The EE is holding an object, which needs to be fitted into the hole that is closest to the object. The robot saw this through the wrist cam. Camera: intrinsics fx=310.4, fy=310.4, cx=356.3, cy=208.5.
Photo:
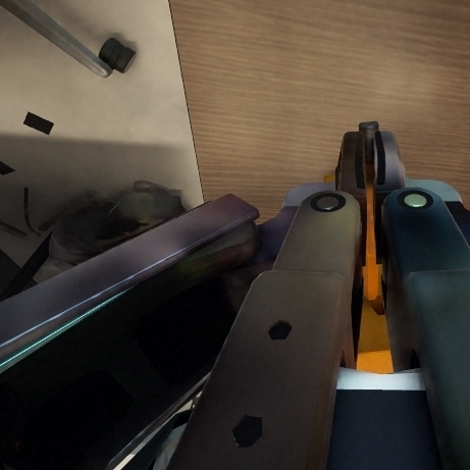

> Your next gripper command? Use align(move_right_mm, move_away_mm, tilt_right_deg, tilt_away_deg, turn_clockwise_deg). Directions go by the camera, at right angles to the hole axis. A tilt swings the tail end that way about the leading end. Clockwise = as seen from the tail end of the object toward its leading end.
align(6.4, -0.4, 5, 3, 0)
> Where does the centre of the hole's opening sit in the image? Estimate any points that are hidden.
x=381, y=304
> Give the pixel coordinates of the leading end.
x=371, y=295
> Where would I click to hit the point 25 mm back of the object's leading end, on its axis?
x=370, y=267
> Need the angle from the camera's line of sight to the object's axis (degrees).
30
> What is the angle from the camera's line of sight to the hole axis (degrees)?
31
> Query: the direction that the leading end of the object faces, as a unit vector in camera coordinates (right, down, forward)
[0.04, 0.71, 0.70]
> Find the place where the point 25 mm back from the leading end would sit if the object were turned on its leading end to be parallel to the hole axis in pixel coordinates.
x=375, y=266
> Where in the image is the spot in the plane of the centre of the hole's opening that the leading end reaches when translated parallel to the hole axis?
x=370, y=301
